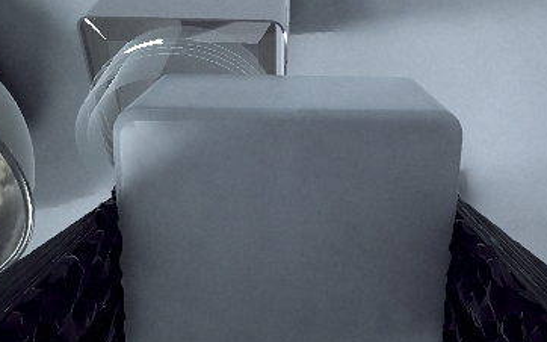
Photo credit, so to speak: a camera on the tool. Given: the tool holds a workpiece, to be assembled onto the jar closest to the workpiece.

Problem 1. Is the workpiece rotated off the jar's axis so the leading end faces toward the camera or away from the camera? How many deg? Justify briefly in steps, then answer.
If it were straight, the workpiece would be seen about 48° from end-on
It's seen about 29° from end-on
Its rear end leans 48 - 29 = 19° toward the camera, so its leading end points away from the camera
Answer: away, 19 deg

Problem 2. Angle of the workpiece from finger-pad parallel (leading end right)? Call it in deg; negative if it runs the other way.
-1

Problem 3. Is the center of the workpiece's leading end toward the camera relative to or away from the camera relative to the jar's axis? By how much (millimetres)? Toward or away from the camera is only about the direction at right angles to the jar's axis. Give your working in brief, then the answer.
Leading end at (289, 200), jar at (174, 148)
Gap along the axis ≈ 22.3 mm
Pushed straight on, it lands at (291, 136)
Its miss has a component of 29.8 px toward the camera
Scale that way ≈ 2.81 px/mm
Offset = 29.8 / 2.81 = 10.6 mm
Answer: toward, 10.6 mm

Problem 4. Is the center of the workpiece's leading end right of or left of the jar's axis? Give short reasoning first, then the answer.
Leading end at (289, 200), jar at (174, 148)
Gap along the axis ≈ 22.3 mm
Pushed straight on, it lands at (291, 136)
Its miss has a component of 112.4 px right
Scale that way ≈ 3.7 px/mm
Offset = 112.4 / 3.7 = 30.4 mm
Answer: right

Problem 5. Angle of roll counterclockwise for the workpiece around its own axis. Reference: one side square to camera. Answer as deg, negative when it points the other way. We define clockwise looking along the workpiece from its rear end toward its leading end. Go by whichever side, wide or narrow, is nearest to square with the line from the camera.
0

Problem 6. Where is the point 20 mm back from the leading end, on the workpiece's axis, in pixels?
(288, 256)

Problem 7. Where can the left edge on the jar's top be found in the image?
(74, 133)

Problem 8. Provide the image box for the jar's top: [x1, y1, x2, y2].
[75, 67, 269, 213]

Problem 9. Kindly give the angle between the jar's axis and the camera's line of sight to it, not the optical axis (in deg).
44 deg
